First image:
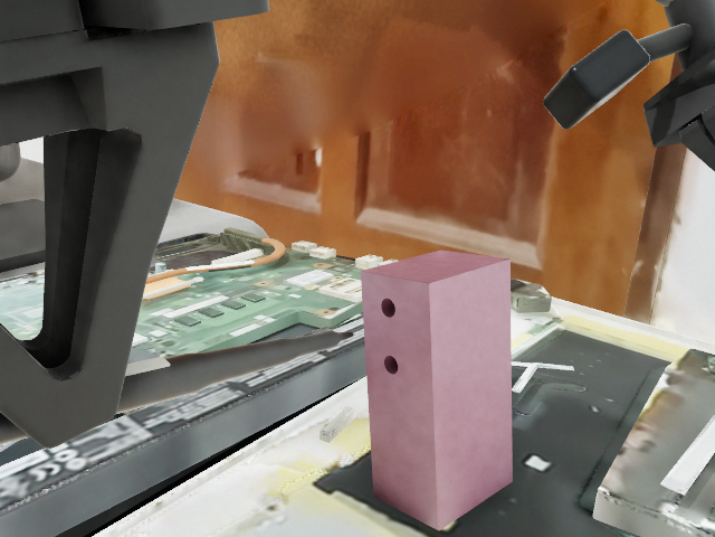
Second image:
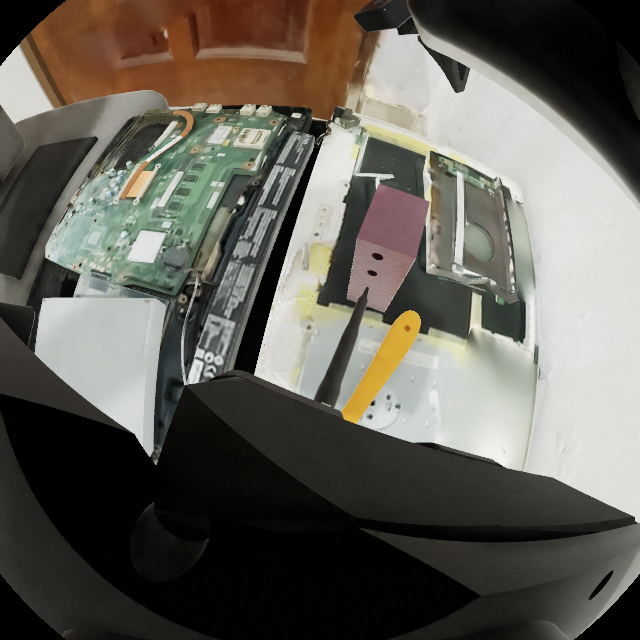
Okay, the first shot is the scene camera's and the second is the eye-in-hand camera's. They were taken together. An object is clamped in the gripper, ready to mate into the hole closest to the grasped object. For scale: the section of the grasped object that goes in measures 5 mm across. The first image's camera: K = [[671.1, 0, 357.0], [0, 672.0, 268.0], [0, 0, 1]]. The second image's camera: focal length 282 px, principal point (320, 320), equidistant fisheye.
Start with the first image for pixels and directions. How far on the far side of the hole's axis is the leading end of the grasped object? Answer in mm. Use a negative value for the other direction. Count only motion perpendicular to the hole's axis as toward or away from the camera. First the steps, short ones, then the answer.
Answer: The first image: leading end at (351, 334), hole at (388, 307)
The second image: leading end at (367, 287), hole at (377, 256)
Let g be the gap along the axis, d the offset away from the first image's camera, and s the offset downward in the first image
s ≈ 3.8 mm
In the first image it looks 12.0 mm out along the axis: 0.74 g + 0.68 d - 0.01 s = 12.0
In the second image it looks 0.4 mm across the axis (right is positive): -0.92 d + 0.39 s = 0.4
Solving: g = 15.2 mm, d = 1.2 mm
Answer: +1.2

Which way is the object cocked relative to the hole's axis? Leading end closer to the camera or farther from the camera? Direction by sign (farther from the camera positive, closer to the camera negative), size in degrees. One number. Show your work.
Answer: If it were straight, the object would be seen about 51° from end-on
It's seen about 49° from end-on
Its tail end leans 51 - 49 = 2° closer to the camera, so its leading end points farther from the camera
Answer: +2

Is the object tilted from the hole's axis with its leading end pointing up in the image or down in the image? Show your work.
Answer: Leading end at (351, 334)
50 mm back along its center line: (189, 373)
If it were straight, that would be at (190, 388)
The difference has a component of 15.0 px up in the image
At about 4.38 px/mm, that's 15.0 / 4.38 = 3.4 mm
Its tail end leans asin(3.4 / 50) = 4° that way, so its leading end points down in the image
Answer: down

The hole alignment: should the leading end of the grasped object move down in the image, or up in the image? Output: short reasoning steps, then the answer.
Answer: Leading end at (351, 334), hole at (388, 307)
Gap along the axis ≈ 15.2 mm
Pushed straight in, it lands at (389, 321)
Its miss has a component of 13.2 px down in the image
Scale that way ≈ 3.43 px/mm
Offset = 13.2 / 3.43 = 3.8 mm
Answer: up
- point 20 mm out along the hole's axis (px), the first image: (336, 324)
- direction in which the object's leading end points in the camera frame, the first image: [0.73, -0.11, 0.67]
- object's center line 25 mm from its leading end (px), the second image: (350, 335)
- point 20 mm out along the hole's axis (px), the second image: (364, 292)
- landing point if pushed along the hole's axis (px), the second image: (376, 261)

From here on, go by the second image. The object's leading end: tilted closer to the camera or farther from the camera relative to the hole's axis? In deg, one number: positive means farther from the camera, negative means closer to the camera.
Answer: +4

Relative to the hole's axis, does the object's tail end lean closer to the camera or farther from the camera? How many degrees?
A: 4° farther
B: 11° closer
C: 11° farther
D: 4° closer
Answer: D
